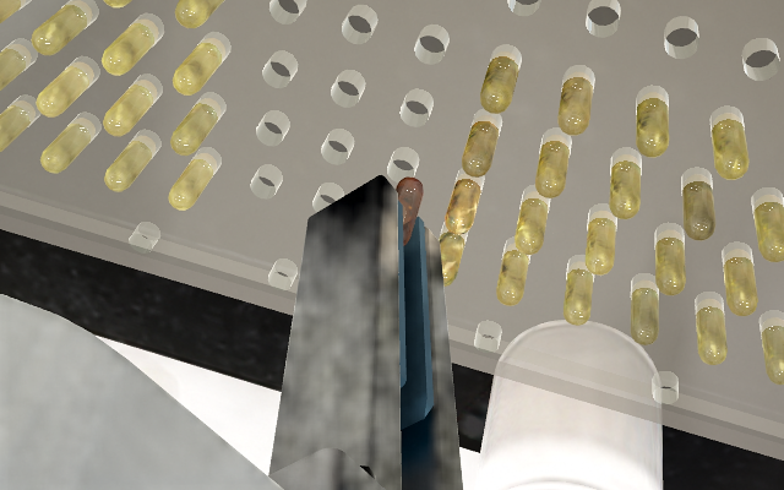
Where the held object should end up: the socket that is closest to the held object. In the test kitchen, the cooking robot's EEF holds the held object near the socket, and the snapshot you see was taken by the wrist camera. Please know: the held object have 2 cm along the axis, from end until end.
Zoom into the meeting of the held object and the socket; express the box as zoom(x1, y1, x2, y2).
zoom(360, 120, 490, 250)
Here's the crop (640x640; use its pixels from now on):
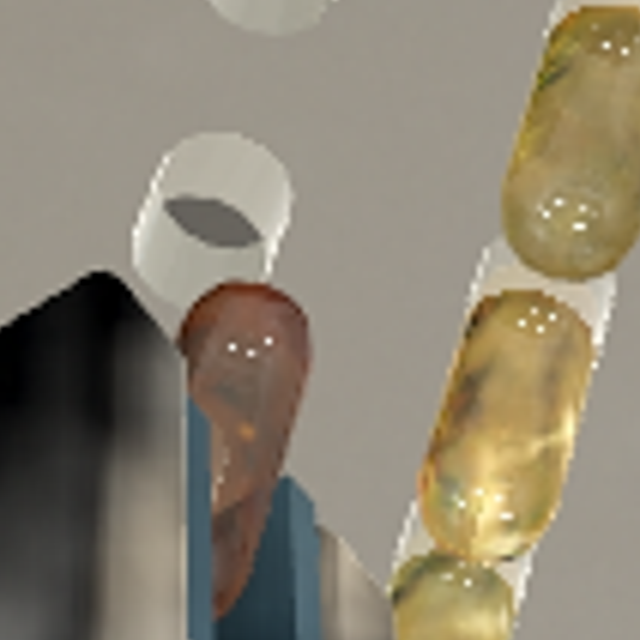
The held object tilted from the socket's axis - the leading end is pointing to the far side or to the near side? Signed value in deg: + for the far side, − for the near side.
-9
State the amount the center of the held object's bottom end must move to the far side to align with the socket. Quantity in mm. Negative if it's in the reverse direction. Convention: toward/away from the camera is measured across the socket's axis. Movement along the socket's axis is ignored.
+3
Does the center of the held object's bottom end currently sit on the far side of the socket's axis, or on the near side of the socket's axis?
Near side
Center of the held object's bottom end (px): (258, 301)
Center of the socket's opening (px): (200, 254)
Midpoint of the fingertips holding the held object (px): (71, 553)
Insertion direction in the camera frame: [0.22, -0.60, 0.77]
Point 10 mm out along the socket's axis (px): (152, 378)
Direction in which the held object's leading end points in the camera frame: [0.22, -0.72, 0.66]
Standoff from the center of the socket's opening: 6 mm
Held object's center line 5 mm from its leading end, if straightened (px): (235, 365)
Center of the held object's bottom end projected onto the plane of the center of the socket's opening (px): (285, 227)
